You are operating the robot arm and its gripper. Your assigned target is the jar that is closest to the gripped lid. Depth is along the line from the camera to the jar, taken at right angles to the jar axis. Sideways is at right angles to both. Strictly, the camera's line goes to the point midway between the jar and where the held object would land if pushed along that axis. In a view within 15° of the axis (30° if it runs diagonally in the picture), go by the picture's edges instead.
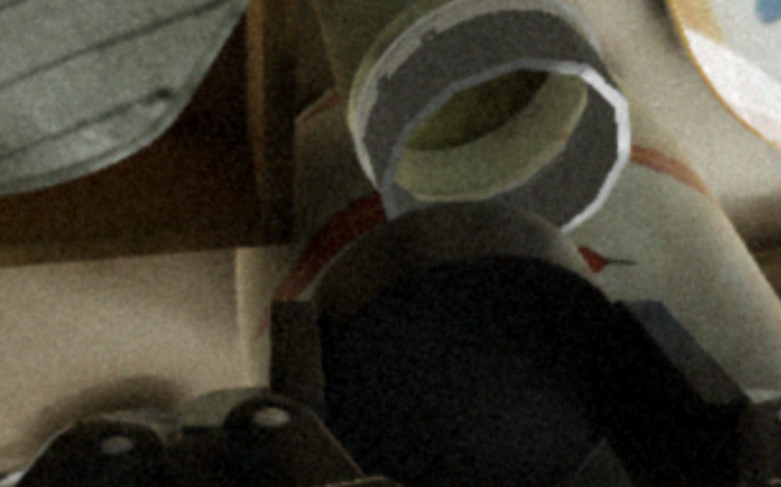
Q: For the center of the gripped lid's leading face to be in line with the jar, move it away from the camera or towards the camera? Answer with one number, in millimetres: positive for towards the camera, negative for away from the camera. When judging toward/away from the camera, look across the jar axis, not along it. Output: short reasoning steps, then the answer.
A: Leading end at (443,339), jar at (505,173)
Gap along the axis ≈ 27.1 mm
Pushed straight on, it lands at (411,237)
Its miss has a component of 23.3 px away from the camera
Scale that way ≈ 4.19 px/mm
Offset = 23.3 / 4.19 = 5.6 mm
So: 5.6
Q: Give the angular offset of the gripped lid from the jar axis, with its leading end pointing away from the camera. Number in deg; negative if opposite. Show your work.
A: Leading end at (443,339)
20 mm back along its center line: (469,403)
If it were straight, that would be at (472,428)
The difference has a component of 20.8 px towards the camera
At about 4.03 px/mm, that's 20.8 / 4.03 = 5.2 mm
Its rear end leans asin(5.2 / 20) = 15° that way, so its leading end points away from the camera
So: 15
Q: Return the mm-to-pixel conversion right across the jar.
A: 6.1
